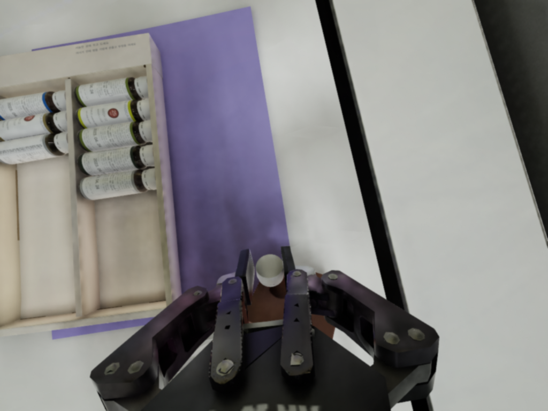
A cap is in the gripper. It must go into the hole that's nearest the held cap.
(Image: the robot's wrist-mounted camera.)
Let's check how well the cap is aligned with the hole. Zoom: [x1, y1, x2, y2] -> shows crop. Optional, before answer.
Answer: [230, 220, 330, 320]
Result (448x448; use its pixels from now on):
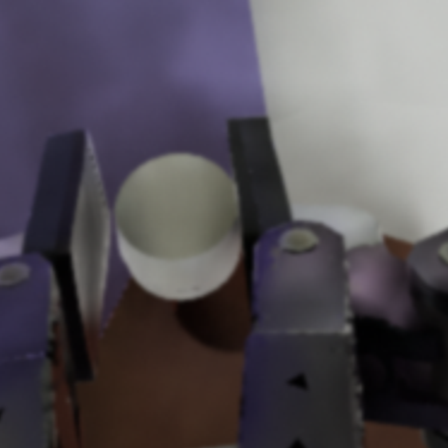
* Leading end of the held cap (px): (183, 246)
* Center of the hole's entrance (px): (234, 291)
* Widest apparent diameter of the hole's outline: 127 px
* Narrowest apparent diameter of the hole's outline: 115 px
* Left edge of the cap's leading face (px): (125, 254)
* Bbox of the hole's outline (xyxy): [171, 236, 298, 351]
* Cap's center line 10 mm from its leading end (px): (178, 215)
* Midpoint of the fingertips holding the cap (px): (172, 177)
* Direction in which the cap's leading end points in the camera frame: [0.08, 0.73, 0.68]
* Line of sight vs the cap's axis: 31°
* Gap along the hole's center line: 9.8 mm
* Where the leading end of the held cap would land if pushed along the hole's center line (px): (187, 276)
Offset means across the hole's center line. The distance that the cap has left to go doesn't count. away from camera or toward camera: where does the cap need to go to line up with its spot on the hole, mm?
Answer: toward camera, 4.3 mm
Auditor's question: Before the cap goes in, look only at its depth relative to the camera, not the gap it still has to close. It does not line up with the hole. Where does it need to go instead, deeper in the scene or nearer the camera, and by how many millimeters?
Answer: Nearer the camera, 4.3 mm
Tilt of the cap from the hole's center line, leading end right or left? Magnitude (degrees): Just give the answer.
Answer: 0°
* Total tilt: 1°
